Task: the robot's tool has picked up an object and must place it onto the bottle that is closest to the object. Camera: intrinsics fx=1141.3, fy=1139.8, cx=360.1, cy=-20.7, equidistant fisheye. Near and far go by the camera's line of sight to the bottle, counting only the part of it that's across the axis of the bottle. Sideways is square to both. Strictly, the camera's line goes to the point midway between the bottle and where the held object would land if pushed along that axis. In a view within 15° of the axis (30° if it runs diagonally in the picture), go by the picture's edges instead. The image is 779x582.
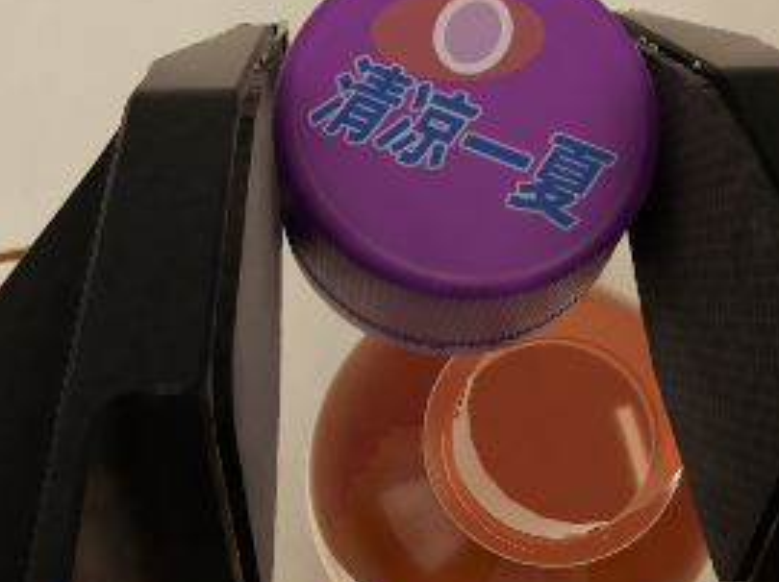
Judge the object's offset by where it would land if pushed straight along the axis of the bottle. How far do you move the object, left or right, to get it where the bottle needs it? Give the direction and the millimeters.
21 mm right
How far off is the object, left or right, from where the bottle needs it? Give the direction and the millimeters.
21 mm left
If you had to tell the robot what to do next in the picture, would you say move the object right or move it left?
I'd say move it right.
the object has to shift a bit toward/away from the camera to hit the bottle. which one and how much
toward, 6 mm
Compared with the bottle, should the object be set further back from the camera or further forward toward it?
Further forward
